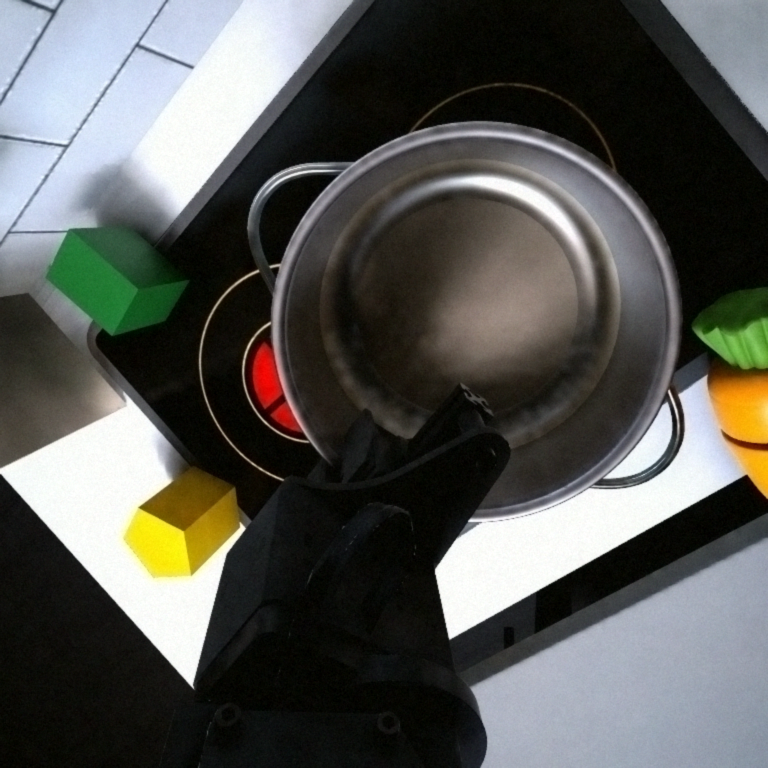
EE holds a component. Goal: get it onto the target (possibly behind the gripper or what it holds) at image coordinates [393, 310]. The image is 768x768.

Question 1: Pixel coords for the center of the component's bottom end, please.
(464, 312)

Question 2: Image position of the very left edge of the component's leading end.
(340, 310)

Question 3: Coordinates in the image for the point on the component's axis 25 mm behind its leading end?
(466, 324)

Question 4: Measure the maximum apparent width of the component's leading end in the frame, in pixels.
258

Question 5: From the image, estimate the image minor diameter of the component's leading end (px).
250

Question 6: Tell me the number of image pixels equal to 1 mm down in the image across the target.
2.3

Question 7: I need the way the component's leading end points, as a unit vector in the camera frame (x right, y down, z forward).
[0.12, -0.28, 0.95]

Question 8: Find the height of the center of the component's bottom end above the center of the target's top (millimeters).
16

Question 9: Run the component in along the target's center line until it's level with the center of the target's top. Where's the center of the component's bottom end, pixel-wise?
(470, 306)

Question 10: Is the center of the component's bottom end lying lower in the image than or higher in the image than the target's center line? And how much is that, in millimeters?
3 mm higher

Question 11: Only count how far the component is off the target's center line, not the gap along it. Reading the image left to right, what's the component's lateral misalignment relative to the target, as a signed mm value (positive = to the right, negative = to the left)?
+32 mm
